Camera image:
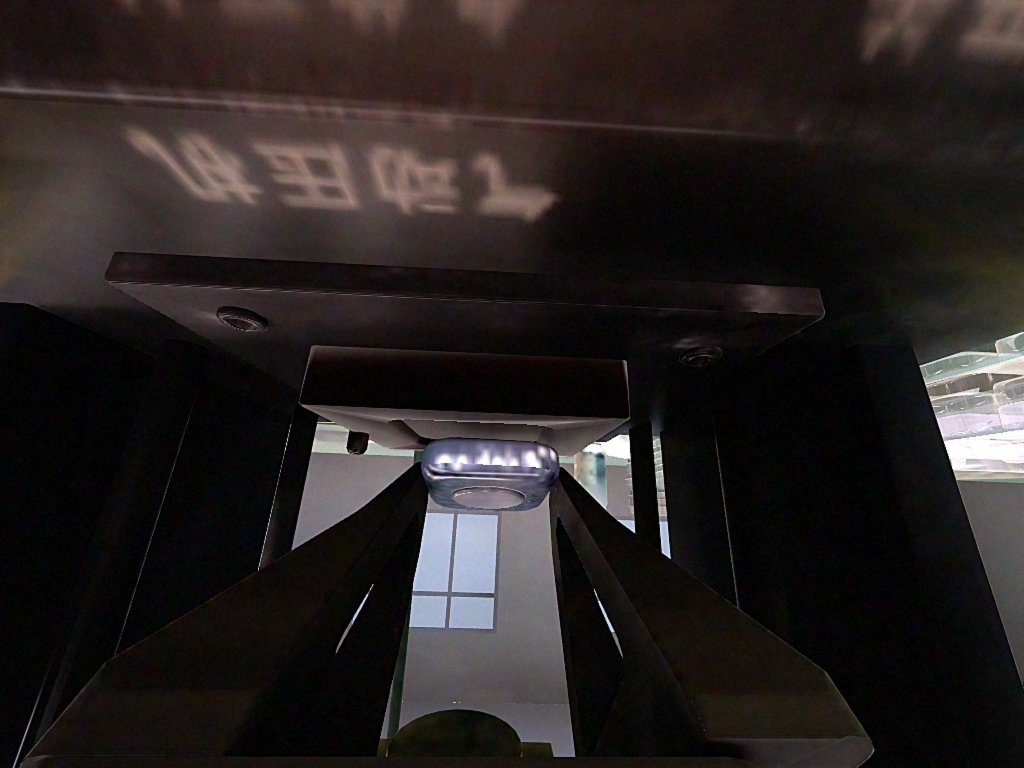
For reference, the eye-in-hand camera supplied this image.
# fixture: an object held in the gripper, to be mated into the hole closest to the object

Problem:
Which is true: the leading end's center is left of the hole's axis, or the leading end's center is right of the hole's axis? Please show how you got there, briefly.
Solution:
Leading end at [489, 464], hole at [475, 438]
Gap along the axis ≈ 8.6 mm
Pushed straight in, it lands at [491, 437]
Its miss has a component of 16.3 px right
Scale that way ≈ 3.03 px/mm
Offset = 16.3 / 3.03 = 5.4 mm
=> Right

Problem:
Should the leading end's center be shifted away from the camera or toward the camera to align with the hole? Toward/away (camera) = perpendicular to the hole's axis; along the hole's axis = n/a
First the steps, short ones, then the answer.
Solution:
Leading end at [489, 464], hole at [475, 438]
Gap along the axis ≈ 8.6 mm
Pushed straight in, it lands at [491, 437]
Its miss has a component of 1.6 px toward the camera
Scale that way ≈ 0.51 px/mm
Offset = 1.6 / 0.51 = 3.1 mm
=> Away

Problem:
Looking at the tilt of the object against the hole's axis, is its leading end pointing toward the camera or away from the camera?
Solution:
Away
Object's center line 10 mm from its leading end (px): [488, 496]
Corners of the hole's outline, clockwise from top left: [379, 418], [558, 425], [538, 451], [418, 446]
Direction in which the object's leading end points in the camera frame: [0.02, -0.85, 0.52]
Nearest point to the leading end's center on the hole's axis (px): [473, 464]
